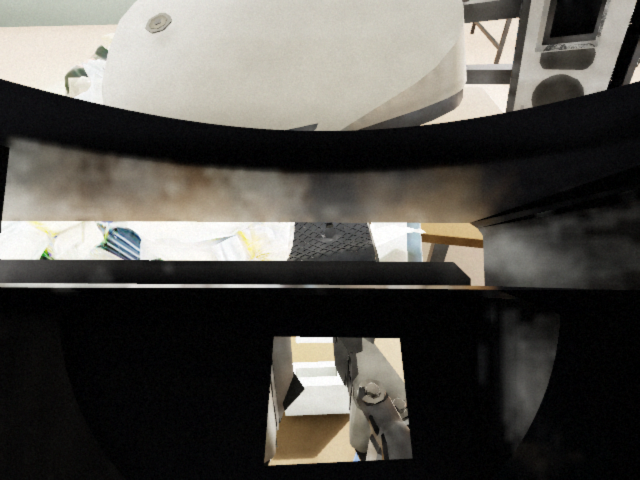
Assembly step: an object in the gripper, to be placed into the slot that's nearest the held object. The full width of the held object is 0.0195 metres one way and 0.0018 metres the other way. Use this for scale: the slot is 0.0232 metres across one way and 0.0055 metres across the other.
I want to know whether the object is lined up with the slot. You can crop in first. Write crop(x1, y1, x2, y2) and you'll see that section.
crop(260, 310, 360, 410)
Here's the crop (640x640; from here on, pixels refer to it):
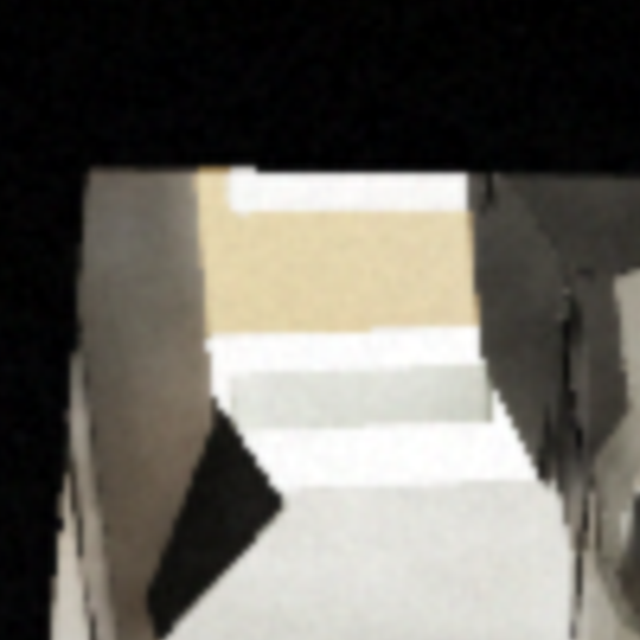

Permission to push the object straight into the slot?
No. Tilt the object's top 14° towards the camera, pivoting on its leading end. Then push it straight in.

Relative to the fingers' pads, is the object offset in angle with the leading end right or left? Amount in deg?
Unclear from this view: somewhere between 15° left and 23° right. I'd look again from closer, or from another side.
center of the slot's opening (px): (359, 397)
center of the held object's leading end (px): (355, 203)
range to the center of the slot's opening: 20.5 cm
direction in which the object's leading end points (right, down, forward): [0.01, 0.89, 0.46]
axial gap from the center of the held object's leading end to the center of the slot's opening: 30 mm
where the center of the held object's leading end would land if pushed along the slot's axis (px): (363, 397)
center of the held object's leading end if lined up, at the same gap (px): (351, 203)
